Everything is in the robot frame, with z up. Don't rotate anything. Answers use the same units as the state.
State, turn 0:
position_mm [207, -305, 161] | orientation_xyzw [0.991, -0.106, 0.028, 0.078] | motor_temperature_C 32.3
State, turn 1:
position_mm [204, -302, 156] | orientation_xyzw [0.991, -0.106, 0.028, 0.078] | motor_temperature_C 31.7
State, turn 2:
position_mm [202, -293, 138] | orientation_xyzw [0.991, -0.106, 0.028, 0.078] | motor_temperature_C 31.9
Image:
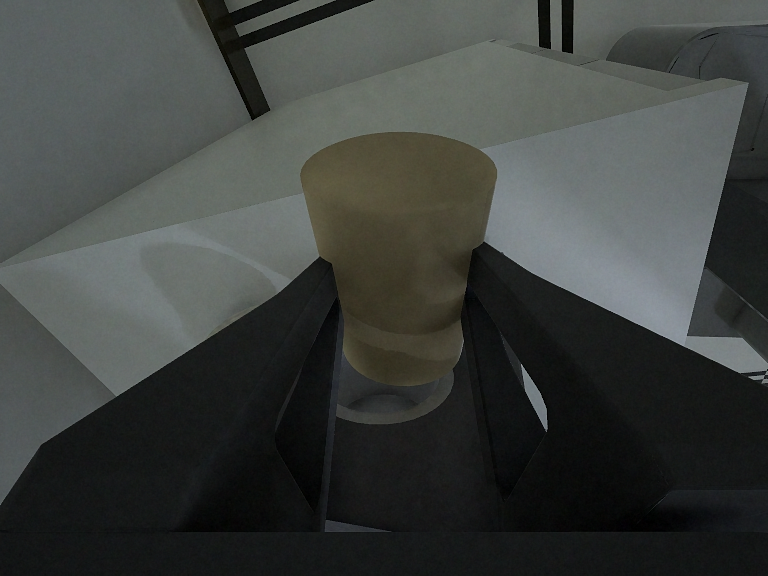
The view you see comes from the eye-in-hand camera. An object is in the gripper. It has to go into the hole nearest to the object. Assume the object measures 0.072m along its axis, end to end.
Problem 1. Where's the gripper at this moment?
[202, -293, 138]
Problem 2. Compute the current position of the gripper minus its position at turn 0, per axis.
[-5, 12, -23]
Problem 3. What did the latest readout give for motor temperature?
31.9 C
